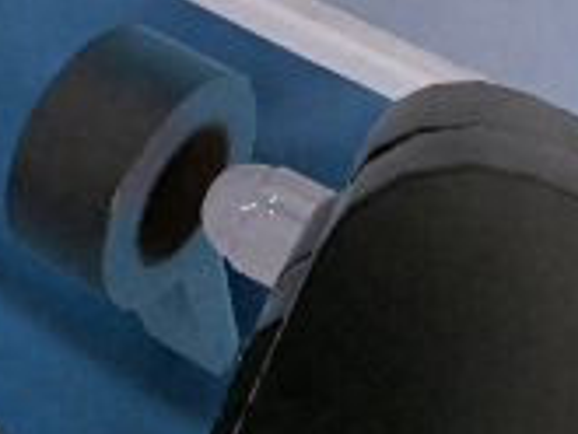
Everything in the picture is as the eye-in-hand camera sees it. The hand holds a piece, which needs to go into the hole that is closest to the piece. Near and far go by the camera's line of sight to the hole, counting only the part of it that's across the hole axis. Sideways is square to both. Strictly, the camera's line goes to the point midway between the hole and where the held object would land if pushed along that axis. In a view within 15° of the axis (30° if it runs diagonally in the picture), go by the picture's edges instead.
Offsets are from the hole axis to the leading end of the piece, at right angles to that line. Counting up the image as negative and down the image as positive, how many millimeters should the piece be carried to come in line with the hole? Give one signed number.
+2.0 mm
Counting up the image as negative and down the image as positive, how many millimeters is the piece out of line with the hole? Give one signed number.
-2.0 mm
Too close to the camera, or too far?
Too far.
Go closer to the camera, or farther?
Closer.
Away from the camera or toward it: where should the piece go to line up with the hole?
Toward it
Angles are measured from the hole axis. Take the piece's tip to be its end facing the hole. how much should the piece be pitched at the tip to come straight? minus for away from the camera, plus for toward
-10°
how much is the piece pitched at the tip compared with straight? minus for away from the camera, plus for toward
+10°
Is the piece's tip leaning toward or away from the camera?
It's leaning toward the camera.
